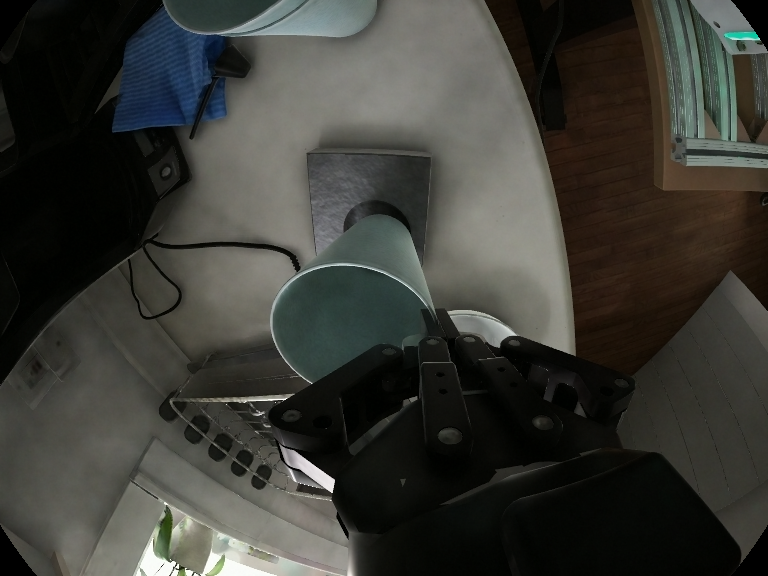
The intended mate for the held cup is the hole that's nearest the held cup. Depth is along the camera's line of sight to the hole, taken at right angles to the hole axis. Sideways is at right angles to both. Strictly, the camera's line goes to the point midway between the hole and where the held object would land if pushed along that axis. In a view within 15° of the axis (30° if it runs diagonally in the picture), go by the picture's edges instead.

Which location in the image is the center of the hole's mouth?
(376, 232)
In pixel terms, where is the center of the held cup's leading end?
(380, 244)
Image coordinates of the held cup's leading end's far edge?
(367, 270)
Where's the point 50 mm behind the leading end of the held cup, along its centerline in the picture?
(372, 270)
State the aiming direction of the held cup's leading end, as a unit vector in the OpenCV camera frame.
[0.10, -0.50, 0.86]
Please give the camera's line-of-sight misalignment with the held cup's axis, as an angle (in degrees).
23 degrees
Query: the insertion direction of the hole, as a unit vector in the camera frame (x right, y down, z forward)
[0.19, -0.57, 0.80]
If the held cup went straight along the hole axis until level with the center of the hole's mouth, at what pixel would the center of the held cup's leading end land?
(381, 242)
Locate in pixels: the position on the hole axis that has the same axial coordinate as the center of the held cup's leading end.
(375, 235)
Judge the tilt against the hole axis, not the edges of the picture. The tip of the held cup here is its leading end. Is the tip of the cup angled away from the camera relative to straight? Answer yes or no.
yes
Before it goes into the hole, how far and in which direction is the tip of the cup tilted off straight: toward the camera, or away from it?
7° away from the camera
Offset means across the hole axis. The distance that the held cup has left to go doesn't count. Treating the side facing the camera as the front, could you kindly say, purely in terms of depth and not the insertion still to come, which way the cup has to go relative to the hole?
Toward the front
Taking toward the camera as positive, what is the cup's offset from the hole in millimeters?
-7 mm
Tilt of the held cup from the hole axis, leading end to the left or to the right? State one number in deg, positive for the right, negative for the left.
-3
